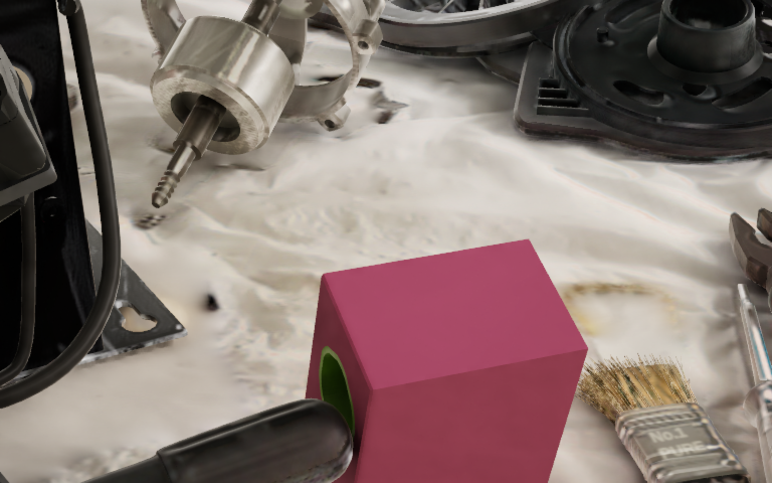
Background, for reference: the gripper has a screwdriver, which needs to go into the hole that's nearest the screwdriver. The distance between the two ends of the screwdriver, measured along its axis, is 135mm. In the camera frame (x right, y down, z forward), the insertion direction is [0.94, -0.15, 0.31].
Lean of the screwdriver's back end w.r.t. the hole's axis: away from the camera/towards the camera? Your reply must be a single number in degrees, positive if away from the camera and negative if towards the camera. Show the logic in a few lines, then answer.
Leading end at (346, 430)
30 mm back along its center line: (222, 475)
If it were straight, that would be at (218, 455)
The difference has a component of 1.9 px away from the camera
At about 0.91 px/mm, that's 1.9 / 0.91 = 2.1 mm
Its back end leans asin(2.1 / 30) = 4° that way, so its leading end points towards the camera
So: 4
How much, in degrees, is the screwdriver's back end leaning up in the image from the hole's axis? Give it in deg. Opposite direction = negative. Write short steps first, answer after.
Leading end at (346, 430)
30 mm back along its center line: (222, 475)
If it were straight, that would be at (218, 455)
The difference has a component of 20.2 px down in the image
At about 4.52 px/mm, that's 20.2 / 4.52 = 4.5 mm
Its back end leans asin(4.5 / 30) = 9° that way, so its leading end points up in the image
So: -9
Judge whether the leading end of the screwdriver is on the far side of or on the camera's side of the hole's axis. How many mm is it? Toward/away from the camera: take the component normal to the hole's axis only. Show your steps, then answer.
Leading end at (346, 430), hole at (336, 400)
Gap along the axis ≈ 1.4 mm
Pushed straight in, it lands at (352, 428)
Its miss has a component of 10.0 px towards the camera
Scale that way ≈ 1.18 px/mm
Offset = 10.0 / 1.18 = 8.5 mm
So: 8.5 mm to the camera's side
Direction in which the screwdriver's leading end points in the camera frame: [0.92, -0.31, 0.25]
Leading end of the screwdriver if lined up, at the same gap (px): (330, 401)
